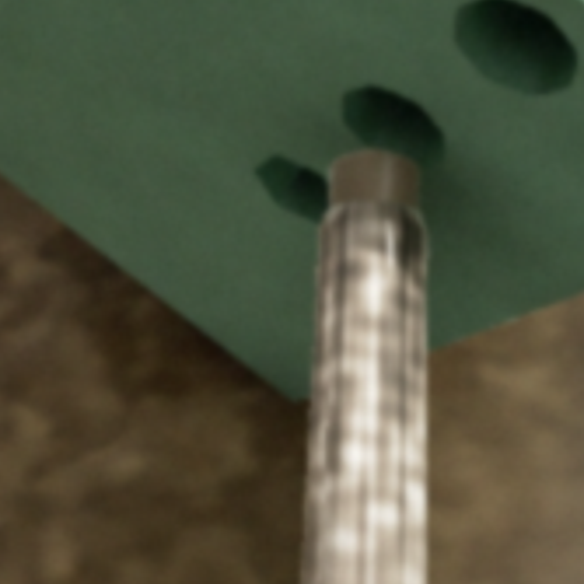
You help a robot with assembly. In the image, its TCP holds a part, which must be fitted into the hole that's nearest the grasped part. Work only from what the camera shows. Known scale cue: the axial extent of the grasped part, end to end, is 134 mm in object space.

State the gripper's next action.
Tilt the part's back end 28 degrees left and 7 degrees towards the camera, pivoting on its leading end. Move the part 1.8 mm towards the camera. Then slide it straight in.
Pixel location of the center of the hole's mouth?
(392, 128)
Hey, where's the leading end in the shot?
(374, 158)
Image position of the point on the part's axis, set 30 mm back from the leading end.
(366, 472)
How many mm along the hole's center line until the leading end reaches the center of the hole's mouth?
2.9 mm
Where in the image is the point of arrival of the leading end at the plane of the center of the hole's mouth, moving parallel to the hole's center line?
(388, 137)
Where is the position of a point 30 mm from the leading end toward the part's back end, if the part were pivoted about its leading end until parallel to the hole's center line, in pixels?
(217, 409)
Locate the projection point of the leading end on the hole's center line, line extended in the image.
(379, 149)
